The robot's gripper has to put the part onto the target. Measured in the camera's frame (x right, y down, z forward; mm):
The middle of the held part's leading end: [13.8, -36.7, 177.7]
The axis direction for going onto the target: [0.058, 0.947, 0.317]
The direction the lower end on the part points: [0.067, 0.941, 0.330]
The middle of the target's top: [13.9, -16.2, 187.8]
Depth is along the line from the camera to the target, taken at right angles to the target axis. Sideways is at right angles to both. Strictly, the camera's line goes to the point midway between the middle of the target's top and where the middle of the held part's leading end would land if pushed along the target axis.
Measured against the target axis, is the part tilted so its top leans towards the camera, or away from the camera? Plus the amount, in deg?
towards, 1°
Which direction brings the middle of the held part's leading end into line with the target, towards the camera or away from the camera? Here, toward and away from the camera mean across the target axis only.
away
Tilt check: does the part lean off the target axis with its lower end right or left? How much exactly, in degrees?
0°
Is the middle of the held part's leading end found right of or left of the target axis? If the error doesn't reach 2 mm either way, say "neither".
neither
